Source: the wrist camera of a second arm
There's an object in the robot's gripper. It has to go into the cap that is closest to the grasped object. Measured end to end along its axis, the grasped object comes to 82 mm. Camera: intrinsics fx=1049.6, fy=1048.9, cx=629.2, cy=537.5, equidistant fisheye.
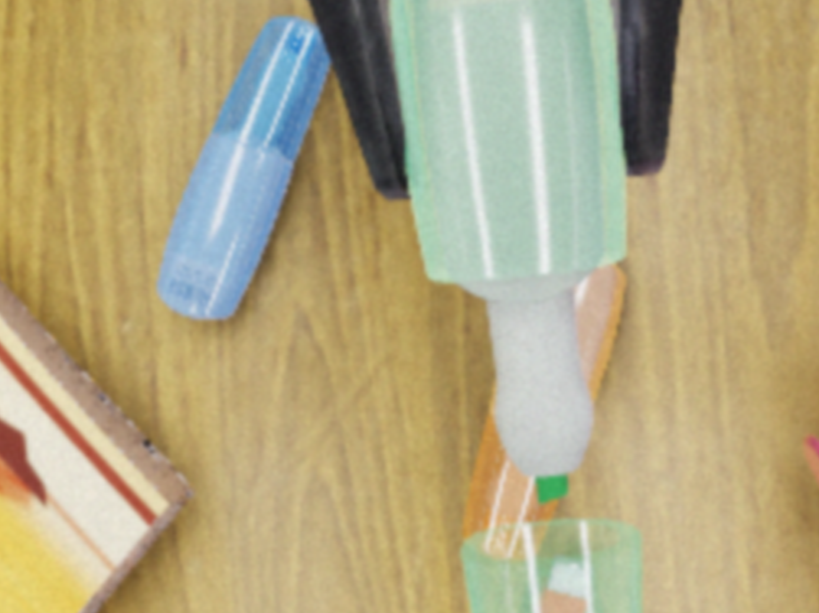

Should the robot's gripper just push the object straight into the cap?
No. Swing the object's back end 3.2 degrees to the far side, pivoting on its leading end. Shift the object 2.0 mm to the near side. Then slide it straight in.

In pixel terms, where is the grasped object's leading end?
(553, 502)

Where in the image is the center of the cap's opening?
(551, 540)

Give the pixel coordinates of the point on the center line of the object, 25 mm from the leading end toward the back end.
(533, 328)

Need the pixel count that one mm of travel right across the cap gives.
7.3

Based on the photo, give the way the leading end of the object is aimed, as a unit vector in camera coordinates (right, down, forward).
[0.07, 0.88, 0.47]

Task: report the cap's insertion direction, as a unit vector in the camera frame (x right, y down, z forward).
[0.05, 0.91, 0.41]

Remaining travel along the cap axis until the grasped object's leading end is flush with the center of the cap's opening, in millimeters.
4.8 mm

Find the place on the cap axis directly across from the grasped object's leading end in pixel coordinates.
(548, 508)

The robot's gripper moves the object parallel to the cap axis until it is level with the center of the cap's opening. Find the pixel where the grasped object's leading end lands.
(556, 534)
